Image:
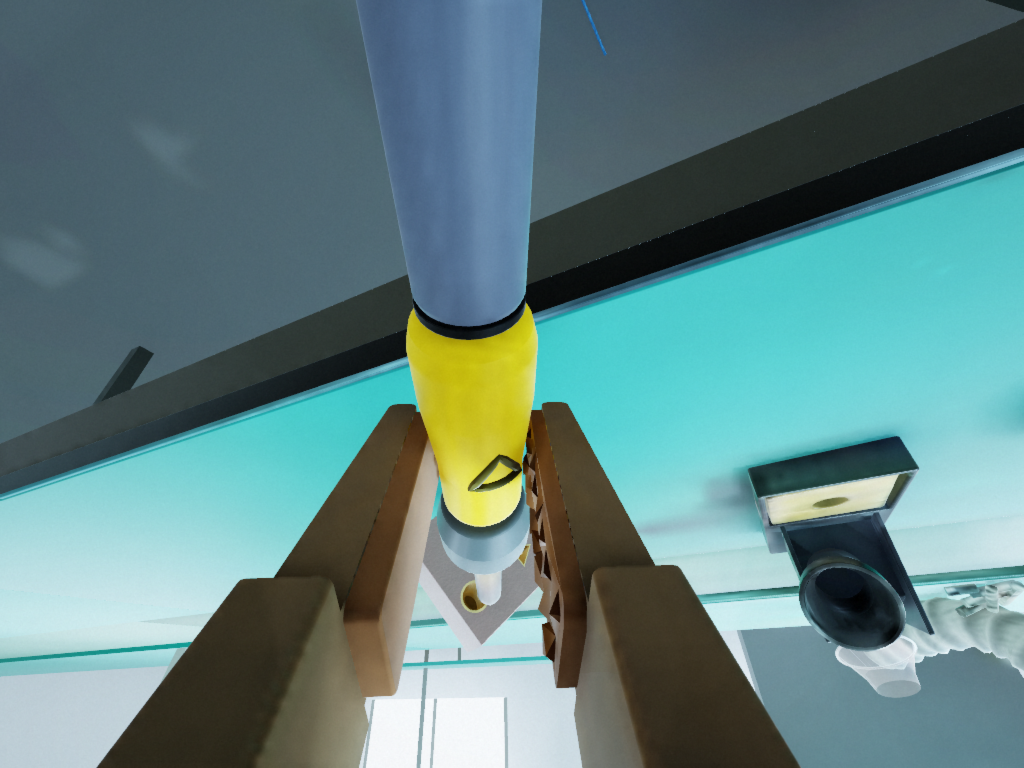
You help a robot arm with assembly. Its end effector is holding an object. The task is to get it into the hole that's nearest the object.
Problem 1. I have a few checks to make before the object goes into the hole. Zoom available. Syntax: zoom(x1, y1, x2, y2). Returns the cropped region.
zoom(410, 540, 530, 660)
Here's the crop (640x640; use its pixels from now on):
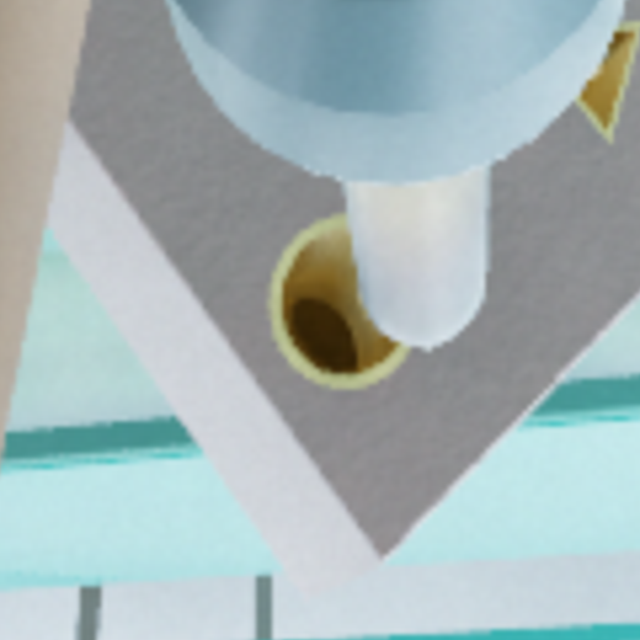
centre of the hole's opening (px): (347, 299)
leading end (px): (426, 339)
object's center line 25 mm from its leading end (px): (420, 236)
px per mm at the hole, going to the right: 12.1
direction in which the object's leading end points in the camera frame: [-0.03, 0.66, 0.75]
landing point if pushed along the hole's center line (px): (359, 403)
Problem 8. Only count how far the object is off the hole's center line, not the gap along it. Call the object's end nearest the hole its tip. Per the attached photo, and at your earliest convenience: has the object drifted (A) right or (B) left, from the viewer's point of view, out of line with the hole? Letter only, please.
A
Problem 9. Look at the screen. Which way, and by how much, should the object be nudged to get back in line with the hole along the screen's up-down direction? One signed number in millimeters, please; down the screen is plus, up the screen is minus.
-7 mm
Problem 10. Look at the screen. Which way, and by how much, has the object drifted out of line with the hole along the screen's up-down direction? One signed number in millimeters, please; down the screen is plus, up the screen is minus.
+7 mm
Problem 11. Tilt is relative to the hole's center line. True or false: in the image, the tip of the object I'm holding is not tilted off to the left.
True
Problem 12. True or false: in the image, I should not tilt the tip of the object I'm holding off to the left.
False
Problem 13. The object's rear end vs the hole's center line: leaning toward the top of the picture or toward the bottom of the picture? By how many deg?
up, 4 degrees
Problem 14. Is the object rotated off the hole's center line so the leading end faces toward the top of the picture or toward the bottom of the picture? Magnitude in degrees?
down, 4 degrees
